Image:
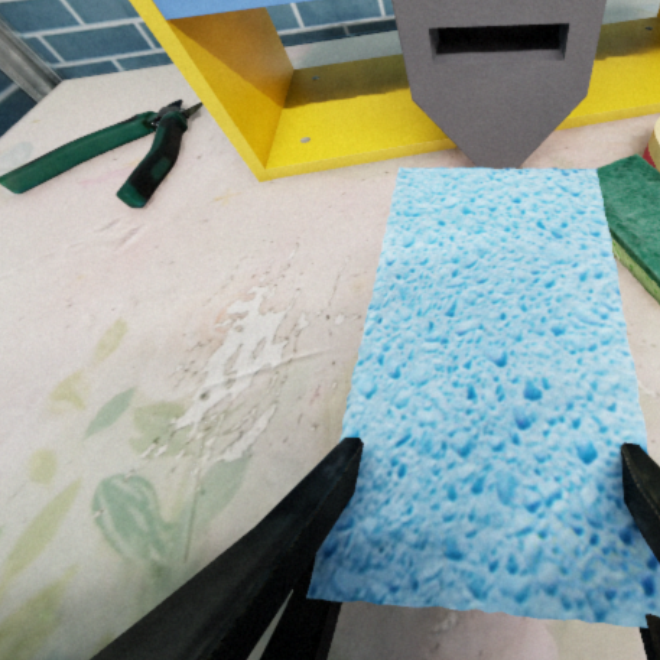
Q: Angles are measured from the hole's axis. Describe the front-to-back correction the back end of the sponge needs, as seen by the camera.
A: Leaning toward the camera

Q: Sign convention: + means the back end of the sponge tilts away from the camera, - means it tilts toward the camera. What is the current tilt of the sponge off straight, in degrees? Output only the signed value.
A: +6.8

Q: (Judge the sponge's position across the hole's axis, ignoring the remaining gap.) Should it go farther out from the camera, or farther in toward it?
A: Farther in toward the camera, 3.1 mm.

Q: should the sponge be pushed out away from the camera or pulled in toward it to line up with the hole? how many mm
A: pulled in toward the camera, 3.1 mm
